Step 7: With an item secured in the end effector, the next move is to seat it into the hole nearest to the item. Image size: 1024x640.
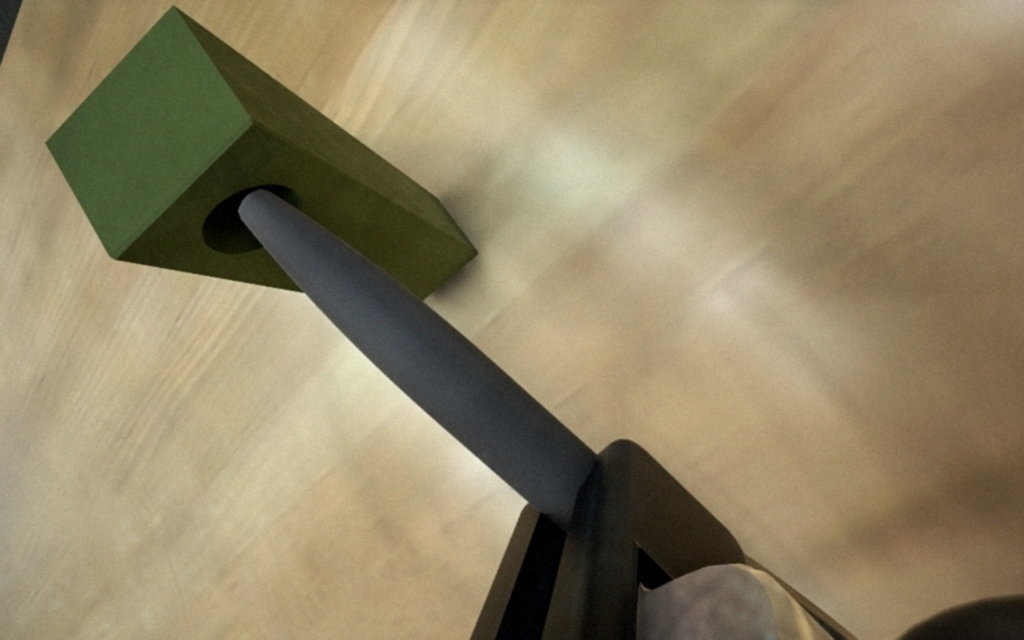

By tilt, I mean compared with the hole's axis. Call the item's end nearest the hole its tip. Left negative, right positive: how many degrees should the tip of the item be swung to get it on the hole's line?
15.8°

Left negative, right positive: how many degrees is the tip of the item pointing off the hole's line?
-15.8°

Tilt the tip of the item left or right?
Right

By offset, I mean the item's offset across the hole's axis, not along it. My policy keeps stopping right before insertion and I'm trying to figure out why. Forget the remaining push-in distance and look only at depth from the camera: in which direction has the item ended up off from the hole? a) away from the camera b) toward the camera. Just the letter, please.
b

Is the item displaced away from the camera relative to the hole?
No

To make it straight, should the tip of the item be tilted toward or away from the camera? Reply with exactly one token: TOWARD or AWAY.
AWAY

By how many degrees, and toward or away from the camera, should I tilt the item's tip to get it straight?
12.6 degrees, away from the camera.

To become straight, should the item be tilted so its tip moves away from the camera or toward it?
It should be tilted so its tip moves away from the camera.
